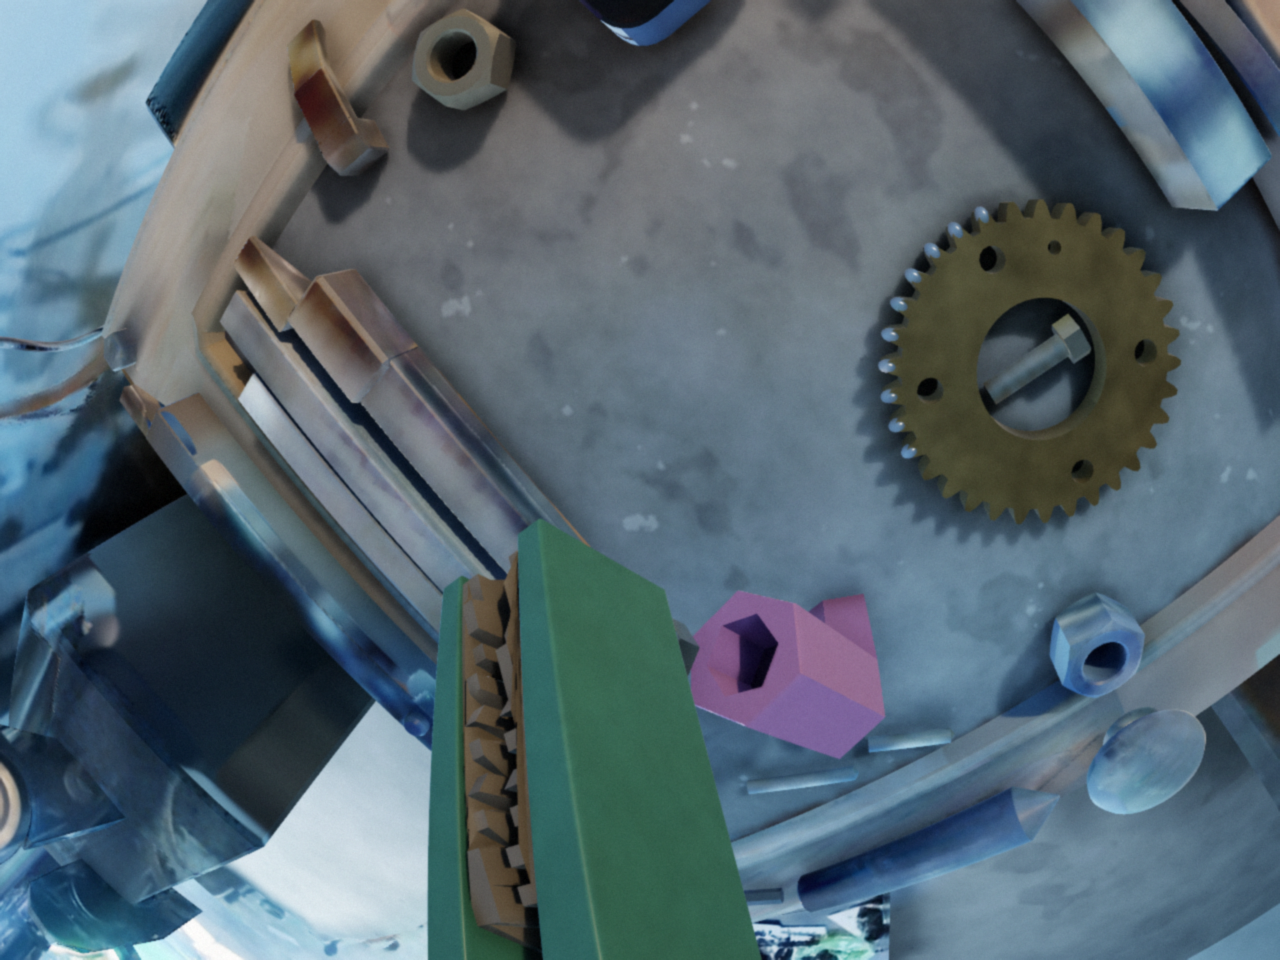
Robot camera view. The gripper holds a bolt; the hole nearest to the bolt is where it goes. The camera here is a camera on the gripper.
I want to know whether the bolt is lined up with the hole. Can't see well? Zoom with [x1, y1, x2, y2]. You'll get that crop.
[590, 580, 830, 820]
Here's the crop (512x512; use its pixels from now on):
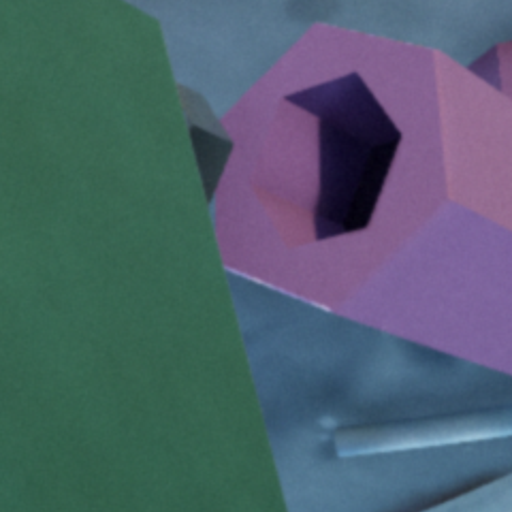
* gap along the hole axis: 23 mm
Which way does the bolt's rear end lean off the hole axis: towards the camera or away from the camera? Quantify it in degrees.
1° towards
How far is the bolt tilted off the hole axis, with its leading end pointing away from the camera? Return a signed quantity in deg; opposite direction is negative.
1
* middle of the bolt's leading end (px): x=174, y=162
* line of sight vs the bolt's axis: 43°
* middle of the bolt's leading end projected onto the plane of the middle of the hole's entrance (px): x=341, y=238
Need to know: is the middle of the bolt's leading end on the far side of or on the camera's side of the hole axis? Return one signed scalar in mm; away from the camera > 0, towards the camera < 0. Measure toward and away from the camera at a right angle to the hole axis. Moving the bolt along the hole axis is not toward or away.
-6
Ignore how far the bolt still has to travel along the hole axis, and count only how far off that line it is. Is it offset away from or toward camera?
Toward
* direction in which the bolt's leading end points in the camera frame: [0.65, 0.46, 0.60]
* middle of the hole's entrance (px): x=322, y=159
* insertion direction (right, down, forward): [0.66, 0.47, 0.58]
